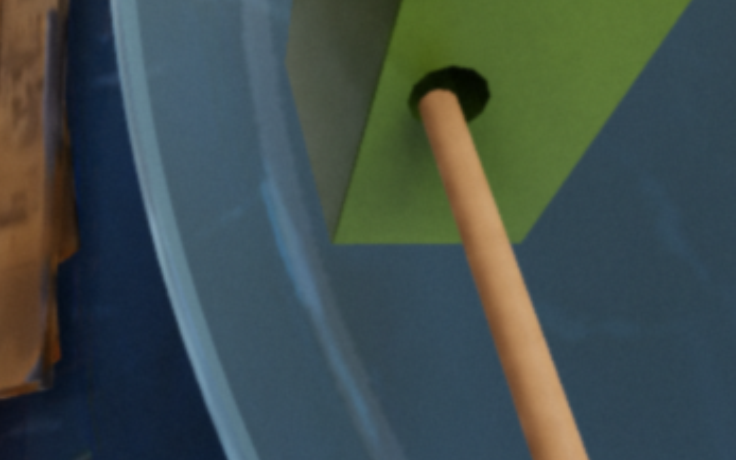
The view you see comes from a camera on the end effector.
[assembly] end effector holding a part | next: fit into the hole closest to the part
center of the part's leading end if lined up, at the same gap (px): (453, 111)

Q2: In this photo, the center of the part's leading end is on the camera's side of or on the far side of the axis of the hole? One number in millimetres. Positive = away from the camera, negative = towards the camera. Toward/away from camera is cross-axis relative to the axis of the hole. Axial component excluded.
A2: -3

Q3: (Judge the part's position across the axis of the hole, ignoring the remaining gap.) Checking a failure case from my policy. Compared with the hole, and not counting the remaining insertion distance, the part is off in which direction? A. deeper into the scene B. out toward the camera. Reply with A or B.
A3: B

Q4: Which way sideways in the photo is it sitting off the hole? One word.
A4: left

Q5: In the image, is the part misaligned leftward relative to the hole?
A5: Yes
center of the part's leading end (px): (436, 100)

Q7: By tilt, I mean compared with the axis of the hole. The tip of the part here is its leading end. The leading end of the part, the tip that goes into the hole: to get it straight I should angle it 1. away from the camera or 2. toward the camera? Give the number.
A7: 1

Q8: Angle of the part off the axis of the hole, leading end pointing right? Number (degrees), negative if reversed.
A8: -0.9

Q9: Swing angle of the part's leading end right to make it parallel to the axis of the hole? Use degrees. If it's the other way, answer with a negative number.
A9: 0.9
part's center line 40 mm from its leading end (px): (533, 381)
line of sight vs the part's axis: 50.3 degrees
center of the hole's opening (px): (449, 99)
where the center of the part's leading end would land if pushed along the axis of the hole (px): (432, 88)
